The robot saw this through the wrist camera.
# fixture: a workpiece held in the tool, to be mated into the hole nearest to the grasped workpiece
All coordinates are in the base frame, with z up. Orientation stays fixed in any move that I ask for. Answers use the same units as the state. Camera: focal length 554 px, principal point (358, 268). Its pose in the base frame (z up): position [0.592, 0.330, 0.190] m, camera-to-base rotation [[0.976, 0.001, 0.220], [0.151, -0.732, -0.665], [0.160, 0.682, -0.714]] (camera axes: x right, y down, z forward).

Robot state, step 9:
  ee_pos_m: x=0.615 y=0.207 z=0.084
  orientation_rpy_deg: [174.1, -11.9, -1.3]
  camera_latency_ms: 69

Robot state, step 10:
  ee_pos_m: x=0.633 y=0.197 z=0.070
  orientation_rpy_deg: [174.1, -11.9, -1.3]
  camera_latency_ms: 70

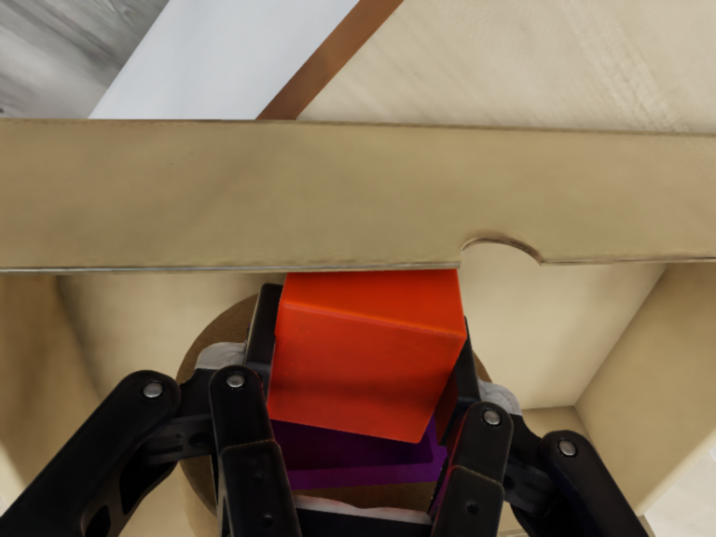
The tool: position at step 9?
x=0.615 y=0.207 z=0.084

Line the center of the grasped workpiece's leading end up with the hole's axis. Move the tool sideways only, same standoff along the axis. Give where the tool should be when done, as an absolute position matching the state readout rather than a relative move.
x=0.632 y=0.197 z=0.075
